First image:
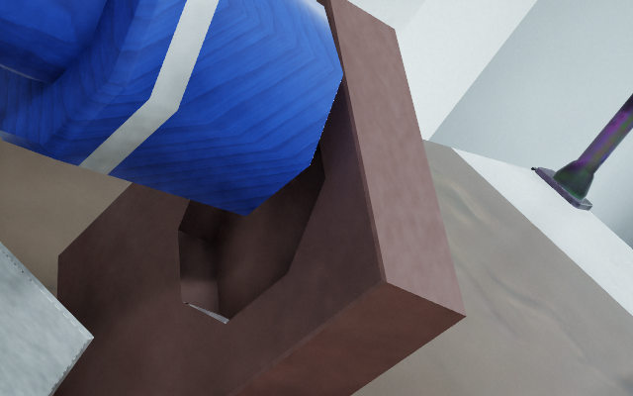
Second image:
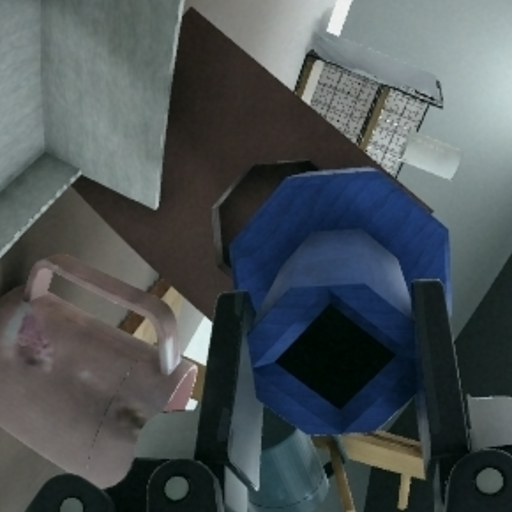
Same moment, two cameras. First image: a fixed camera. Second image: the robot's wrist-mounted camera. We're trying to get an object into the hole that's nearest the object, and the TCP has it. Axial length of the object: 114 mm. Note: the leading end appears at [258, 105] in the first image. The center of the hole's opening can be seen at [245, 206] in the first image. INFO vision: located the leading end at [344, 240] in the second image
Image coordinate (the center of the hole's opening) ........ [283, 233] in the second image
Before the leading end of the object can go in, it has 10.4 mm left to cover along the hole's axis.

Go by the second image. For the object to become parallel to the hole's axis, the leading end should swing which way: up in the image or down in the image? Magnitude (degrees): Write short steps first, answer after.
Leading end at [344, 240]
50 mm back along its center line: [342, 274]
If it were straight, that would be at [346, 257]
The difference has a component of 17.1 px down in the image
At about 3.1 px/mm, that's 17.1 / 3.1 = 5.5 mm
Its tail end leans asin(5.5 / 50) = 6° that way, so its leading end points up in the image
Answer: 6 deg down
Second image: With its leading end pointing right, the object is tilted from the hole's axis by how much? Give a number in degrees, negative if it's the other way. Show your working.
Leading end at [344, 240]
50 mm back along its center line: [342, 274]
If it were straight, that would be at [346, 257]
The difference has a component of 4.5 px left
At about 3.17 px/mm, that's 4.5 / 3.17 = 1.4 mm
Its tail end leans asin(1.4 / 50) = 2° that way, so its leading end points right
Answer: +2
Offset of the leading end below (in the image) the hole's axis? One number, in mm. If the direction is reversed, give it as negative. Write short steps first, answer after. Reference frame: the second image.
Leading end at [344, 240], hole at [283, 233]
Gap along the axis ≈ 10.4 mm
Pushed straight in, it lands at [344, 237]
Its miss has a component of 3.8 px down in the image
Scale that way ≈ 2.28 px/mm
Offset = 3.8 / 2.28 = 1.7 mm
Answer: +1.7
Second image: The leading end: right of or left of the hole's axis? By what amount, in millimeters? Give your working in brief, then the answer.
Leading end at [344, 240], hole at [283, 233]
Gap along the axis ≈ 10.4 mm
Pushed straight in, it lands at [344, 237]
Its miss has a component of 61.0 px right
Scale that way ≈ 2.3 px/mm
Offset = 61.0 / 2.3 = 26.5 mm
Answer: 26.5 mm right
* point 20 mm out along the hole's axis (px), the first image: [186, 180]
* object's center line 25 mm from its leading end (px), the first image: [187, 71]
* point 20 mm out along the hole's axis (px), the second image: [278, 238]
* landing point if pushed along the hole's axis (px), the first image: [288, 120]
